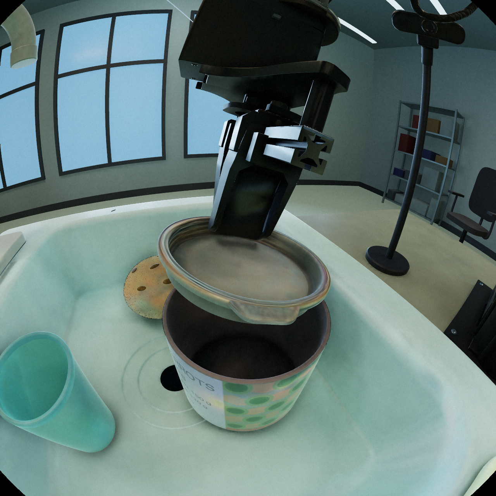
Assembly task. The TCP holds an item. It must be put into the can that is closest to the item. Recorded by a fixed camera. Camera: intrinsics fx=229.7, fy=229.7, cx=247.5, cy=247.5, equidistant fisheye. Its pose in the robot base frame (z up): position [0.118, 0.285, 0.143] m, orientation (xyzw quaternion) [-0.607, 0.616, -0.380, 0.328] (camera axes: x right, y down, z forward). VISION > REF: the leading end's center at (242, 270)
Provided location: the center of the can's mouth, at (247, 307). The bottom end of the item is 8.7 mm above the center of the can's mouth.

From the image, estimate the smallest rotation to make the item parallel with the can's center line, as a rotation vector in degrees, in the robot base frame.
[-11, -4, 0]
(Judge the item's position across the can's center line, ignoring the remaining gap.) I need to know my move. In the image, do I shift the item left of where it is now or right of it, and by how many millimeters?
Right of it, 2.9 mm
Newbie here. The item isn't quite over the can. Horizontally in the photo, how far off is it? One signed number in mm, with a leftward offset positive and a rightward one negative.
+2.9 mm
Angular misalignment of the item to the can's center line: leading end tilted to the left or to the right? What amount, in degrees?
left, 11.1 degrees
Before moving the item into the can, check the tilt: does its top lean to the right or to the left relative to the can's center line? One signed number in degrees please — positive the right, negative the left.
11.1
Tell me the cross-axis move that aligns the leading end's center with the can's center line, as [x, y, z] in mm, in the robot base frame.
[-11.3, -2.0, 0.0]
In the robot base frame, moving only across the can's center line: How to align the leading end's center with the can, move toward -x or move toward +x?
-x
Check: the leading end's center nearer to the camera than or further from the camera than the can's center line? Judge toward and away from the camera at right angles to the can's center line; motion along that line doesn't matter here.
further
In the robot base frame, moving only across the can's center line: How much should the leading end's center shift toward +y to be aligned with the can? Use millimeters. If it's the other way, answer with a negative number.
-2.0
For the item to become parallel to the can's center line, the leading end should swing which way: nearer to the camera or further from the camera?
further
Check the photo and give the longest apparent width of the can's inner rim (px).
160 px
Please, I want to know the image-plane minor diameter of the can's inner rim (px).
116 px
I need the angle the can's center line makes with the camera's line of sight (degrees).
45.6 degrees
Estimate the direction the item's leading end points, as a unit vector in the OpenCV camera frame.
[-0.25, 0.88, 0.41]
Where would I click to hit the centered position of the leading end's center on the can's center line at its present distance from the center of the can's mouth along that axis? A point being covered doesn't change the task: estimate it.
(249, 289)
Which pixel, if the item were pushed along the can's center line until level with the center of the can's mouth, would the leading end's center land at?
(241, 287)
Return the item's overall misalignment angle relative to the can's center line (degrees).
12.1 degrees
